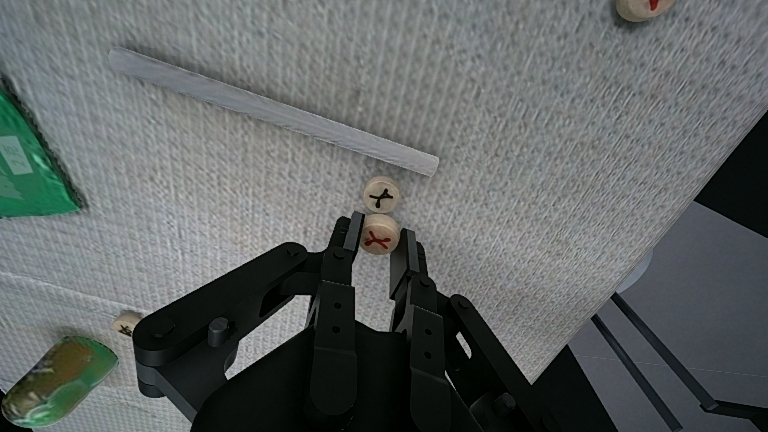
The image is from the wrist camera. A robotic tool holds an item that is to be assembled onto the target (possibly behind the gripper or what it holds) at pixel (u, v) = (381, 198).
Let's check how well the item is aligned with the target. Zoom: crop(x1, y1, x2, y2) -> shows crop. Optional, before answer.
crop(310, 160, 430, 280)
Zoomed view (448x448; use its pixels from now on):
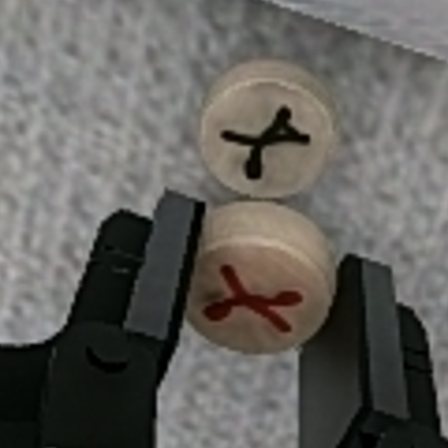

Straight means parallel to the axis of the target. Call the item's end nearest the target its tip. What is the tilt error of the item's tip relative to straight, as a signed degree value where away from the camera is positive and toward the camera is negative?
-6.8°

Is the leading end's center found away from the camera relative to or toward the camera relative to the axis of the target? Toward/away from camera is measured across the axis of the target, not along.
Away

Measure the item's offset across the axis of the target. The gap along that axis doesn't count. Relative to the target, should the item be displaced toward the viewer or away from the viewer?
Toward the viewer

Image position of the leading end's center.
(258, 255)

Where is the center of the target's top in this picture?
(266, 143)

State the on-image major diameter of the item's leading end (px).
148

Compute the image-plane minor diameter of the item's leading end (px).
114

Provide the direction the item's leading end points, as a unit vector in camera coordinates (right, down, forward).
[0.08, -0.60, 0.80]

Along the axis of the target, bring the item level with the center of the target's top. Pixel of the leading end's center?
(264, 185)

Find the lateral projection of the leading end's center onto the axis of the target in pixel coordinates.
(260, 210)
